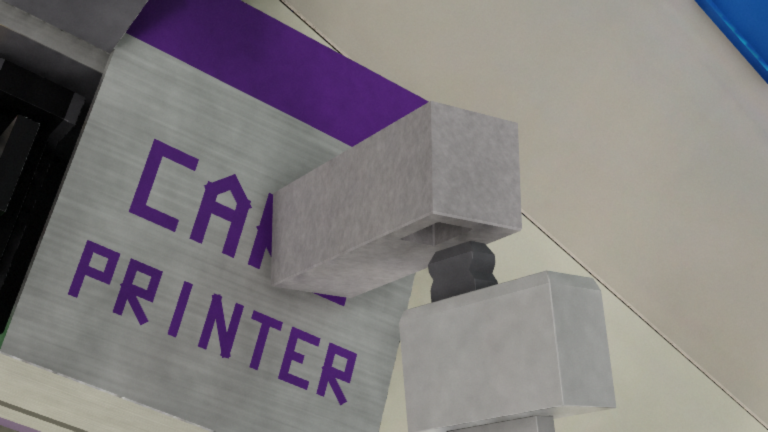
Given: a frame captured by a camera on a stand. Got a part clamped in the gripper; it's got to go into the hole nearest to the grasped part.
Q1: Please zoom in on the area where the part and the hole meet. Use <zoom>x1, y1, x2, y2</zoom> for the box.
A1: <zoom>320, 112, 640, 432</zoom>
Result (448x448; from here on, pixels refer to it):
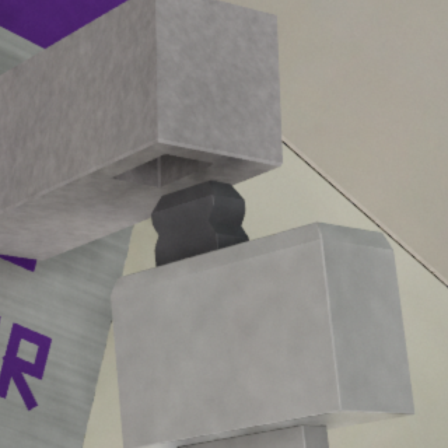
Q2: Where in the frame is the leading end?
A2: (195, 189)
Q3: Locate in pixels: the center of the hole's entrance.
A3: (162, 171)
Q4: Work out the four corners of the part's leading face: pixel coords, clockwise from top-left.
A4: (154, 195), (210, 177), (237, 182), (181, 200)
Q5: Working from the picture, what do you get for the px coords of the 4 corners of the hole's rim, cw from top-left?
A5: (110, 178), (165, 153), (216, 163), (159, 187)
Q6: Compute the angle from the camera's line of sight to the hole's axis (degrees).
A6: 73
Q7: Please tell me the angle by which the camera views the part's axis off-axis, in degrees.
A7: 76
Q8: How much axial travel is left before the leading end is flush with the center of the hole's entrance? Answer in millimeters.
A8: 3.7 mm
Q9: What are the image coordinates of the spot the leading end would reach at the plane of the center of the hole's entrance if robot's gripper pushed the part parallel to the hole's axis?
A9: (195, 167)
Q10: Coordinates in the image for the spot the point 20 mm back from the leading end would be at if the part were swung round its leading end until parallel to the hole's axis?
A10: (198, 309)
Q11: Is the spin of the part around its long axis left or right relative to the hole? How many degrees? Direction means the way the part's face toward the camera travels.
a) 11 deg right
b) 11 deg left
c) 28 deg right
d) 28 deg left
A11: a
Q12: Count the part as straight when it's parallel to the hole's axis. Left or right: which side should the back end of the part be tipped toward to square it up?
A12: Left
